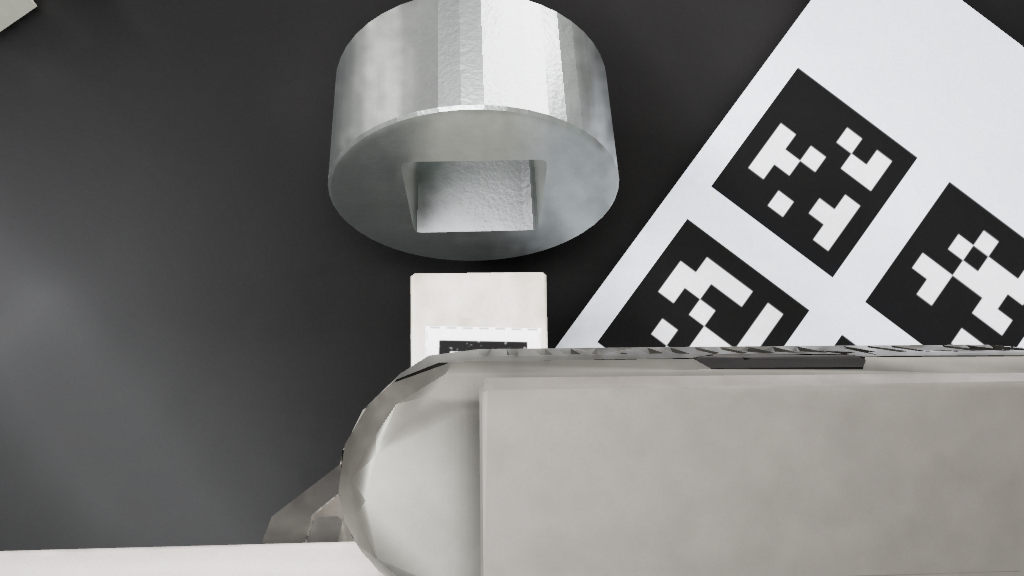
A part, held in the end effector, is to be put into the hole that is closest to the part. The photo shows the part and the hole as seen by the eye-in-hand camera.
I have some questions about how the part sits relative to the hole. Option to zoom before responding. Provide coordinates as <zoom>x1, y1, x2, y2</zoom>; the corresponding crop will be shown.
<zoom>360, 80, 640, 360</zoom>
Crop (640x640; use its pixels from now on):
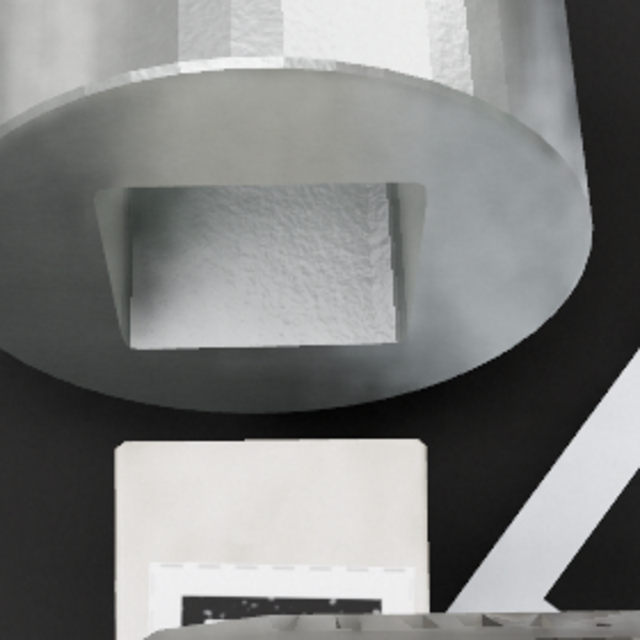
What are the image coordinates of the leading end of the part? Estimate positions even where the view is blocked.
(270,452)
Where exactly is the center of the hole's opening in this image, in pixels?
(264,272)
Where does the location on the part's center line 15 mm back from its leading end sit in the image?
(272,594)
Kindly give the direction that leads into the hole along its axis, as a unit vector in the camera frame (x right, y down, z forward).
[-0.04, -0.92, 0.40]
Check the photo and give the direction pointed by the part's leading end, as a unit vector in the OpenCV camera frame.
[-0.01, -1.00, 0.06]
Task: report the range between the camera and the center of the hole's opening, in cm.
16.9 cm
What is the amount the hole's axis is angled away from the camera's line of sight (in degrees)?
59°
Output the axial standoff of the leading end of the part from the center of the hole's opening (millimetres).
18.7 mm
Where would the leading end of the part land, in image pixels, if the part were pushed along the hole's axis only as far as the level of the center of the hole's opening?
(266,298)
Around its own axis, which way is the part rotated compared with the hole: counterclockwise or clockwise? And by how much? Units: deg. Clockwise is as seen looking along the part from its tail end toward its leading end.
clockwise, 1°
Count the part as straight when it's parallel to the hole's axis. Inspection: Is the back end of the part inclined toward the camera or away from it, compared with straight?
The back end is inclined 20° away from the camera.
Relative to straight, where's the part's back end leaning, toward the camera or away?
It's leaning away from the camera.
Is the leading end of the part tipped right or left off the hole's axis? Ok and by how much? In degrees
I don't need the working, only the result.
right, 1°
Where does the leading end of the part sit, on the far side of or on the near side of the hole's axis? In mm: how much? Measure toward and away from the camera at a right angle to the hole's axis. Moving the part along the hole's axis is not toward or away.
far side, 5.4 mm
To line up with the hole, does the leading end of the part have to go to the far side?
no
